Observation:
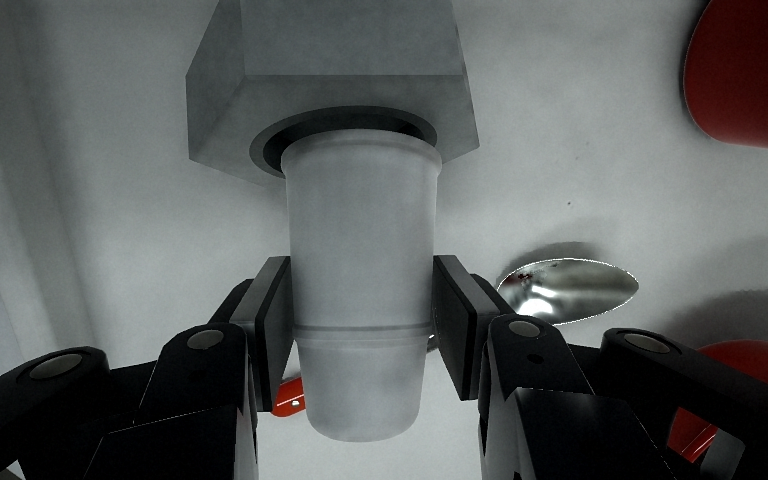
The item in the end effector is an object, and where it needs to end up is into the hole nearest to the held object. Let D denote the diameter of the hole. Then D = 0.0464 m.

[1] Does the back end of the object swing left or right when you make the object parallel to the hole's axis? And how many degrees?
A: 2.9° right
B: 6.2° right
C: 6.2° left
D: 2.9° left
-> B

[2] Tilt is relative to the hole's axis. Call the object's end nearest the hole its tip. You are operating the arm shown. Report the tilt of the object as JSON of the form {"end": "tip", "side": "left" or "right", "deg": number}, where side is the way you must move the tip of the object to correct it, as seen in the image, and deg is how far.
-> {"end": "tip", "side": "left", "deg": 6.2}

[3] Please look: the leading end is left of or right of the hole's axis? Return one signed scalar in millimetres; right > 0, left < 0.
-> +4.3

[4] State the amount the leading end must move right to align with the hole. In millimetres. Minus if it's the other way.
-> -4.3

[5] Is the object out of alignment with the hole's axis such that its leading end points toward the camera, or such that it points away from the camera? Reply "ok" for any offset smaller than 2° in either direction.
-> ok

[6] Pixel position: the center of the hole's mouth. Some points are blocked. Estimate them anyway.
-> (346, 154)

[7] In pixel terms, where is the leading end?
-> (362, 164)

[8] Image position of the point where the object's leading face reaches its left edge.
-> (283, 164)

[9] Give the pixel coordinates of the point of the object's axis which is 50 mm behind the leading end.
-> (363, 340)

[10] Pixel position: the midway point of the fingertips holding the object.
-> (362, 282)

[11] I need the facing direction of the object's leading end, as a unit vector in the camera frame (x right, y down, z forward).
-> [-0.01, -0.99, 0.16]

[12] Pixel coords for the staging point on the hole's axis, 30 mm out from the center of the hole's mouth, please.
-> (357, 255)

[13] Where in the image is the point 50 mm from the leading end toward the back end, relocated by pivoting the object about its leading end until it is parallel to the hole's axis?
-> (383, 339)

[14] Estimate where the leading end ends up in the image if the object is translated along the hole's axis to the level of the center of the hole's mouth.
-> (360, 152)
